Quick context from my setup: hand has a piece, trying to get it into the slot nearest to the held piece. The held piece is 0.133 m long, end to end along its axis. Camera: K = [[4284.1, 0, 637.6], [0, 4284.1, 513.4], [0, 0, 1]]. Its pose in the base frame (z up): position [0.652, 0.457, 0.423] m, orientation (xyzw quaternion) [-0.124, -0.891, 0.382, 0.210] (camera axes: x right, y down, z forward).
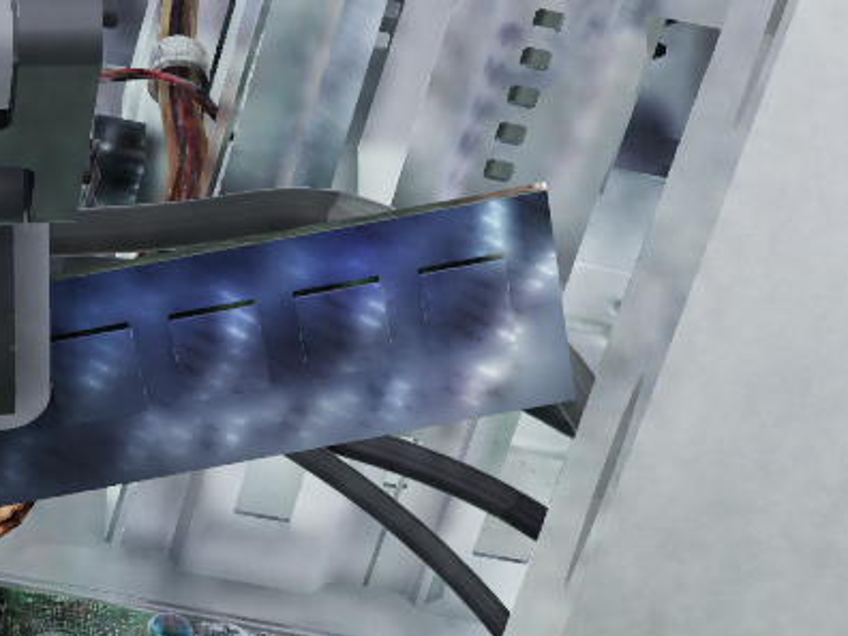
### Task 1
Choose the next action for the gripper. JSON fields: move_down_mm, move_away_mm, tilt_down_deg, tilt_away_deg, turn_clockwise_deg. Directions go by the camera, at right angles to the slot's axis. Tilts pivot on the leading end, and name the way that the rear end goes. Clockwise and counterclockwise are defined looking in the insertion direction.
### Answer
{"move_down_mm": 19.4, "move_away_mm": -0.2, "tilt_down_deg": -22, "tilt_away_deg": -8, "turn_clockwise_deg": 0}
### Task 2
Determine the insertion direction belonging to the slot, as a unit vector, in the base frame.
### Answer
[-0.94, 0.35, 0.00]
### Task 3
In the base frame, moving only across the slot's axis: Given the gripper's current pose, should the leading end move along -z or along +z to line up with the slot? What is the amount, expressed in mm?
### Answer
15.2 mm -z
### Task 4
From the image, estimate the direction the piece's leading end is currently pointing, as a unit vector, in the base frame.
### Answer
[-0.91, 0.21, 0.37]
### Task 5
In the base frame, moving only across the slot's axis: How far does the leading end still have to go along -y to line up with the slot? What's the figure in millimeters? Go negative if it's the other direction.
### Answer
-11.3
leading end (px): (560, 293)
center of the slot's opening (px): (603, 481)
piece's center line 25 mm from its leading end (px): (335, 335)
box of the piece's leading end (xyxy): [545, 182, 575, 399]
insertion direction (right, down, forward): [0.96, 0.18, 0.22]
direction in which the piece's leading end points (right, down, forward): [0.98, -0.19, 0.07]
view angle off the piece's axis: 87 degrees
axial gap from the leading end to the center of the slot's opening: 8.7 mm
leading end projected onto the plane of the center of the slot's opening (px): (637, 308)
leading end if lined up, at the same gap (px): (527, 467)
